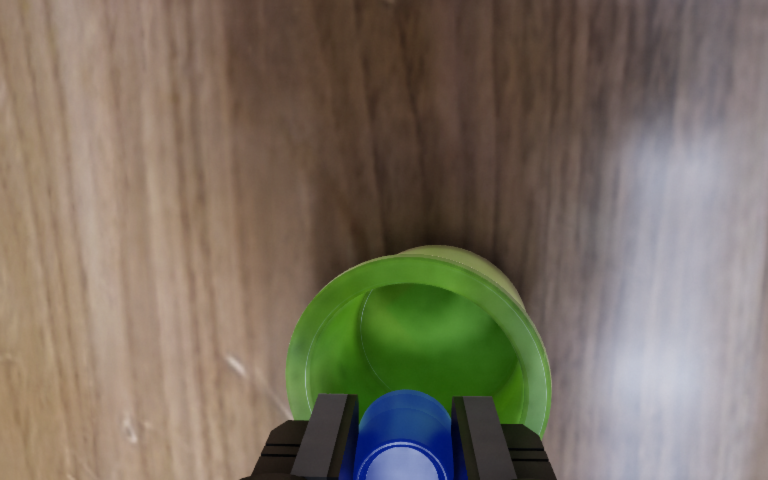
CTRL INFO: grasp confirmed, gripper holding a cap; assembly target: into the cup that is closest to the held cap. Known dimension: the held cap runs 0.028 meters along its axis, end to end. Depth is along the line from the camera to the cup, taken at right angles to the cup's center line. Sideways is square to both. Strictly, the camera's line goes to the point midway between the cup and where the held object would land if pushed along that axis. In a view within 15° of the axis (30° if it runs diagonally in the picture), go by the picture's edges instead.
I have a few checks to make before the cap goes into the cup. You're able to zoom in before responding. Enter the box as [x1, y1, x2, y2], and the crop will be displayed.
[160, 40, 600, 480]
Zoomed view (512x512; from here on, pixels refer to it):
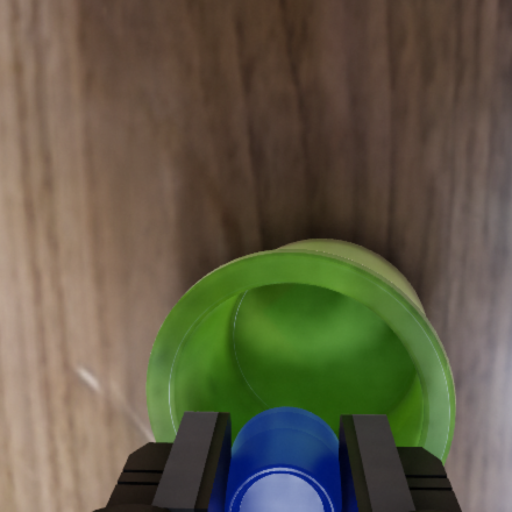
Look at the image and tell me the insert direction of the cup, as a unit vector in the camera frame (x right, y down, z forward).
[0.20, -0.23, 0.95]
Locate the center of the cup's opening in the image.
x=295, y=406
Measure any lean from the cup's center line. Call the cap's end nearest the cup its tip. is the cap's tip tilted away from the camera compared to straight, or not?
yes
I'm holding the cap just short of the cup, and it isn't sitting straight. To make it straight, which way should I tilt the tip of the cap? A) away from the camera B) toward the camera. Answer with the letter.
B
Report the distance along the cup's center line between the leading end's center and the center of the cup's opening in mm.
3 mm
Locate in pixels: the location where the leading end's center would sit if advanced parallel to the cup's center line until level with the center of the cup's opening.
x=289, y=454
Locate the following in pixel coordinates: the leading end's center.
x=286, y=461
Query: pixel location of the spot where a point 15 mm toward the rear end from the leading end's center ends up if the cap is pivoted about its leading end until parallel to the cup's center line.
x=268, y=505
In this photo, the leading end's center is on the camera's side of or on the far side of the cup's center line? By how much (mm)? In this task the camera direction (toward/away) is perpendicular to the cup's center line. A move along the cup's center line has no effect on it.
8 mm to the far side
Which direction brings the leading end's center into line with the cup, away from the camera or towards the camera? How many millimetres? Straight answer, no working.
8 mm towards
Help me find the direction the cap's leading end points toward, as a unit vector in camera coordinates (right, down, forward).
[0.05, -0.07, 1.00]
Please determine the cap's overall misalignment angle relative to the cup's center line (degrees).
13
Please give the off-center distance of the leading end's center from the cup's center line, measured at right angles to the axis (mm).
9
